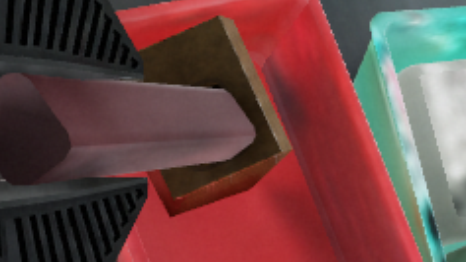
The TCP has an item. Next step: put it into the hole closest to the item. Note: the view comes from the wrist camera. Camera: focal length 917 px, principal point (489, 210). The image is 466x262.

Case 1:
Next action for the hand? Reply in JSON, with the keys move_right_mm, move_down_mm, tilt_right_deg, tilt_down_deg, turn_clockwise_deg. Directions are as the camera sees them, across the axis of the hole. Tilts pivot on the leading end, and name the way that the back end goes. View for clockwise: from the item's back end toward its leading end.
{"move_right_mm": -5.7, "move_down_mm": -0.1, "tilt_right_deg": 6, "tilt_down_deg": 1, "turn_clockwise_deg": 12}
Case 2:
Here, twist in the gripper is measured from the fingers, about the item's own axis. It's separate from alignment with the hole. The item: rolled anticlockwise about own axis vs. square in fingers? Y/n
yes
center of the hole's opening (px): (206, 124)
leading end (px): (222, 125)
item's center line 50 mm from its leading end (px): (153, 126)
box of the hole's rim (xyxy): [166, 83, 245, 166]
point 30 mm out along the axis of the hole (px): (178, 126)
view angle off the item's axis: 20°
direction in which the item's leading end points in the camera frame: [0.07, -0.10, 0.99]
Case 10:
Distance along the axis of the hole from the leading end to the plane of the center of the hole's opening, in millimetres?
Hard to tell when looking along the axis: roughly 0 to 23 mm. A look from the side would help.
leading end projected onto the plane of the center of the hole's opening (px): (224, 125)
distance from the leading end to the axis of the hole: 5.7 mm
